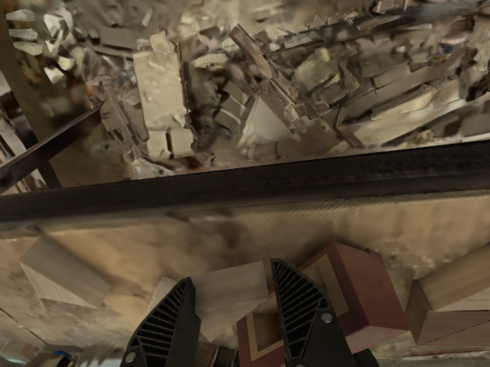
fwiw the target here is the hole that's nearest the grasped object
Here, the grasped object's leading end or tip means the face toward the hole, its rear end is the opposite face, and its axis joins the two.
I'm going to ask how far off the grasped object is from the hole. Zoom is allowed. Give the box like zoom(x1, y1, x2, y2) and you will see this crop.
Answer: zoom(180, 147, 400, 367)
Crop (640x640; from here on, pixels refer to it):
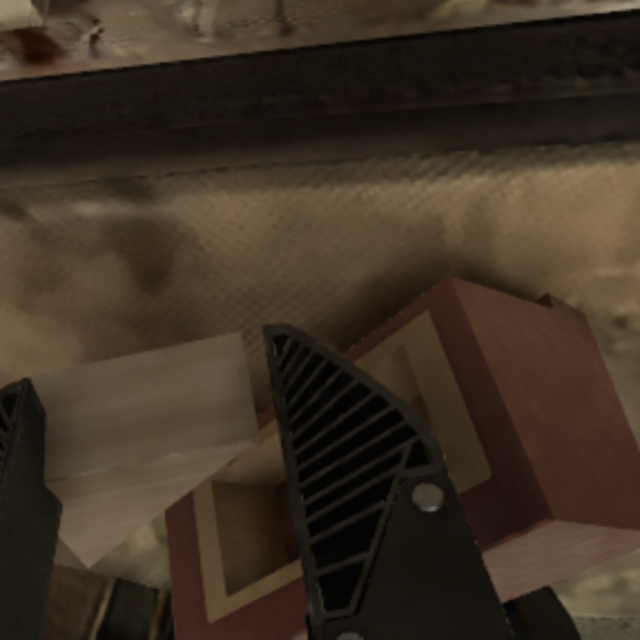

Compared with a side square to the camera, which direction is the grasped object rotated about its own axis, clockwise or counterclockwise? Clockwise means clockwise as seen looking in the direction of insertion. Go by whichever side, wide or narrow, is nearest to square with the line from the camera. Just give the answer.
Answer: counterclockwise

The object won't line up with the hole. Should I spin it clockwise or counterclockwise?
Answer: Spin it 2° clockwise.

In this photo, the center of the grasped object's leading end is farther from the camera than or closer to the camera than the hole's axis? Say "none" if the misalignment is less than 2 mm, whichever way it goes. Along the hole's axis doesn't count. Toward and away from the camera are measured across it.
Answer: farther

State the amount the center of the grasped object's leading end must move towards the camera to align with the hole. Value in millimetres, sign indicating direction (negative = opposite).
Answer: 20.7

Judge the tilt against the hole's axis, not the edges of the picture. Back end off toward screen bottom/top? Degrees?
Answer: Toward screen top, 2°

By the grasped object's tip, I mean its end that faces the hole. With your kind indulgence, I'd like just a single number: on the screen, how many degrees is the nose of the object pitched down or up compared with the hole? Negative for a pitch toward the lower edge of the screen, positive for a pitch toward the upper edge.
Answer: -2°

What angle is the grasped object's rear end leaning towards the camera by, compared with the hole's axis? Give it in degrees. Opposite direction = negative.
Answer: 0
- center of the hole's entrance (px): (309, 478)
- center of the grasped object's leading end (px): (160, 456)
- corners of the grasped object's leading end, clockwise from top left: (87, 469), (240, 331), (259, 439), (87, 569)
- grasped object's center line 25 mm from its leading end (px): (61, 438)
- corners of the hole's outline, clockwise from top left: (210, 479), (403, 343), (450, 476), (226, 598)
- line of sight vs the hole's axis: 49°
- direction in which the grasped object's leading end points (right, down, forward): [0.83, 0.35, 0.43]
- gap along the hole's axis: 27.1 mm
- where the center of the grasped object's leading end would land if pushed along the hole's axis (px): (254, 469)
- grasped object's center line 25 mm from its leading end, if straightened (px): (61, 443)
